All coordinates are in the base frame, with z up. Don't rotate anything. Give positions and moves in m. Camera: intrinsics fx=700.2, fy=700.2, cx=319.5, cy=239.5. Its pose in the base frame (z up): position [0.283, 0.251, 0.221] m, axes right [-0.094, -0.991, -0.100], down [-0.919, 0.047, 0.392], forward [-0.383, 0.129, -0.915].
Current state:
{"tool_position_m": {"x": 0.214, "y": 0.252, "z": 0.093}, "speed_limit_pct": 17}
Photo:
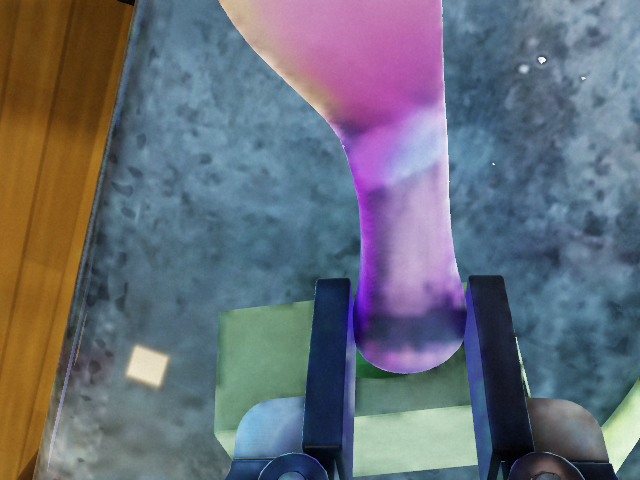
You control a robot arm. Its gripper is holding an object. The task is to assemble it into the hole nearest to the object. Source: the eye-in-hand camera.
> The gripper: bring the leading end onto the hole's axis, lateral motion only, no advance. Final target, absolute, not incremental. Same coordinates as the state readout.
{"x": 0.216, "y": 0.258, "z": 0.089}

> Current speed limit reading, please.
17%

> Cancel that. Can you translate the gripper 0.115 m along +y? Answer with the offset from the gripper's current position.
{"x": 0.000, "y": 0.115, "z": 0.000}
